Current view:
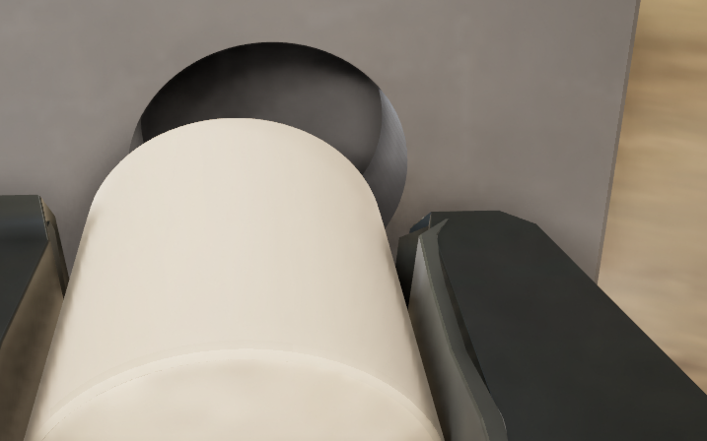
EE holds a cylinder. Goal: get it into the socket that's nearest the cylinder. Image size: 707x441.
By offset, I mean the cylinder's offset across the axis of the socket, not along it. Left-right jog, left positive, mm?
-4.4 mm
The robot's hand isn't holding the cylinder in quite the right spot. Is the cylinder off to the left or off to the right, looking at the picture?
It's off to the left.
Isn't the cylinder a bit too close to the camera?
No
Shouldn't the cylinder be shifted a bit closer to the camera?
Yes
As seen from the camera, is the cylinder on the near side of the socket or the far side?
far
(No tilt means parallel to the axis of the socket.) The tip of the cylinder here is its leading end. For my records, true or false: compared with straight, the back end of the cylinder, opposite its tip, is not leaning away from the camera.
False
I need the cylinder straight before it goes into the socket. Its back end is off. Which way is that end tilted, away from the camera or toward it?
Away from the camera.
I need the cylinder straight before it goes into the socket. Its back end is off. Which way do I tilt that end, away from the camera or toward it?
Toward the camera.
